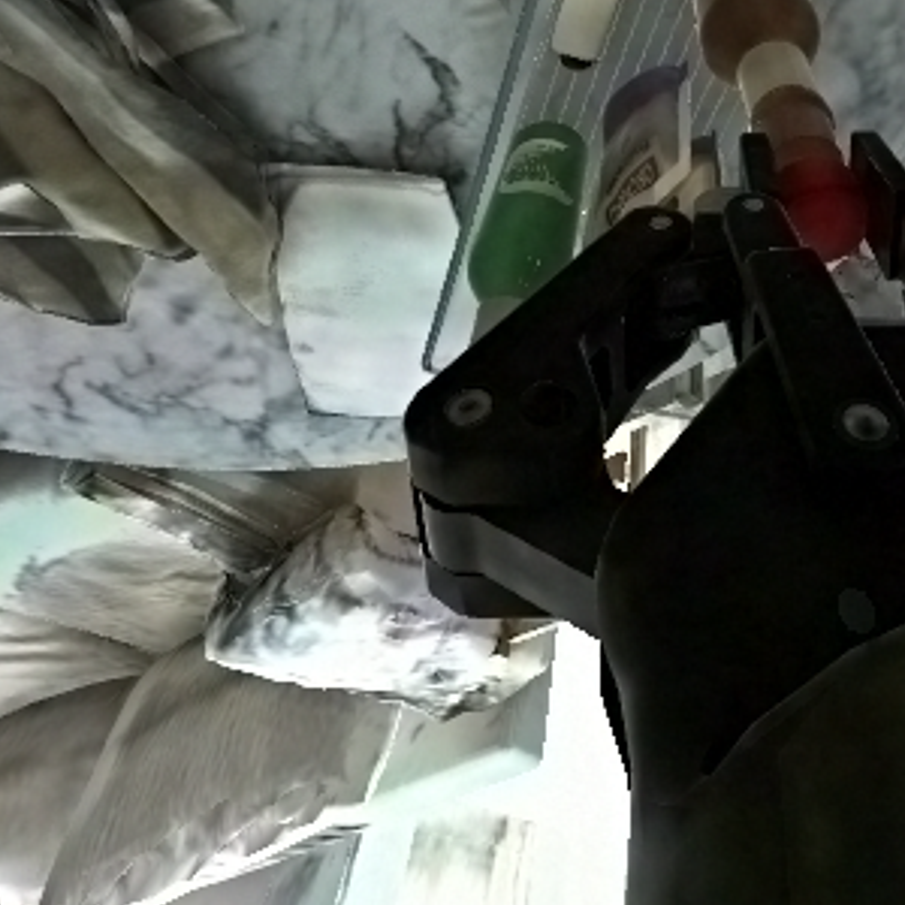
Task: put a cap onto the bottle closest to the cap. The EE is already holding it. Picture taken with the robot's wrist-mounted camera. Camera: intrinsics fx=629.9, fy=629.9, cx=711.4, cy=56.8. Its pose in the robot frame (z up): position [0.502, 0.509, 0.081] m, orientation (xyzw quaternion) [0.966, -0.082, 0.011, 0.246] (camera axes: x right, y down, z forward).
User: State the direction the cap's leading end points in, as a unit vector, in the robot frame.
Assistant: [0.03, -0.03, -1.00]
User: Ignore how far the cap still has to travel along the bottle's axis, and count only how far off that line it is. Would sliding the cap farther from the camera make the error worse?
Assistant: No
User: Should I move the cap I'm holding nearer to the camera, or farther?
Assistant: I should move it farther.
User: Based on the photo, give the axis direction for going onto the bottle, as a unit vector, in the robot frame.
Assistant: [0.00, 0.00, -1.00]
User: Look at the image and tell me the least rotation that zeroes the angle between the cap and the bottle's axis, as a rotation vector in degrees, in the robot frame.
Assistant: [2, 2, 0]
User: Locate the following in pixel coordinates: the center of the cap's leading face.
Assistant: [811, 195]
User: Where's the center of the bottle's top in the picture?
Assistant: [804, 168]
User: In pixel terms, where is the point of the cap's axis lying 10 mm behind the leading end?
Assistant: [818, 221]
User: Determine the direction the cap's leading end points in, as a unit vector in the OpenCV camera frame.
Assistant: [-0.02, -0.45, 0.89]
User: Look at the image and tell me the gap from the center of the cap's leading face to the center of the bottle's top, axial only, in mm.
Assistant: 14.5 mm
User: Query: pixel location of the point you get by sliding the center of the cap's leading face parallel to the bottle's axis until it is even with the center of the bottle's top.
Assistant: [800, 161]
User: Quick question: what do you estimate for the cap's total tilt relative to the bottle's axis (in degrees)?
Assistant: 3°
